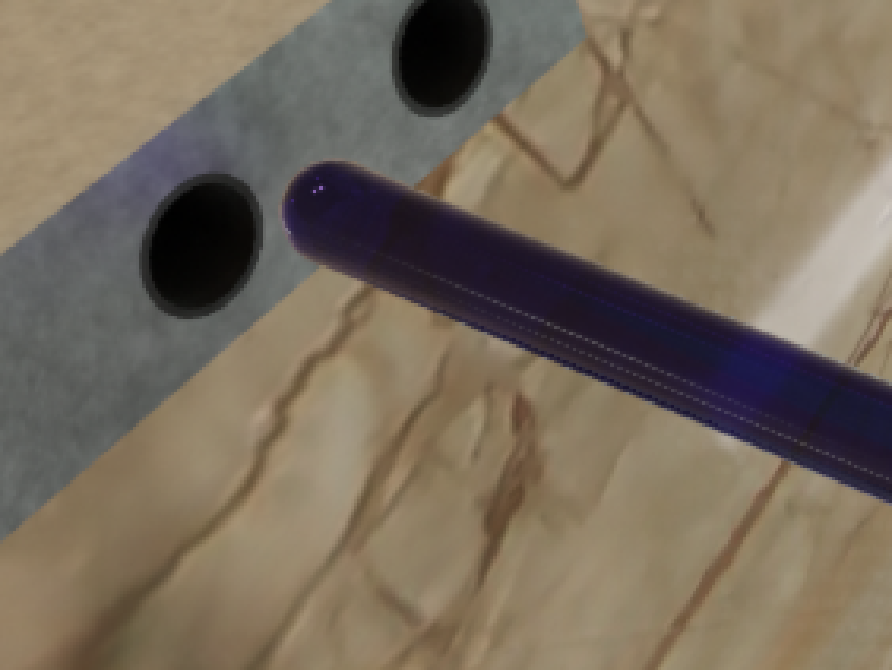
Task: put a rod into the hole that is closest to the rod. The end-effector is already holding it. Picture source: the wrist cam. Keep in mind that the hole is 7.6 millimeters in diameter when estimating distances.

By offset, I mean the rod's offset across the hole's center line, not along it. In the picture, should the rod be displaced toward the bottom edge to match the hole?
Yes
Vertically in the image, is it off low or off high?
High
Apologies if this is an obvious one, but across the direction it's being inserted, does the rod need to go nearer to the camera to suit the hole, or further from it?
nearer
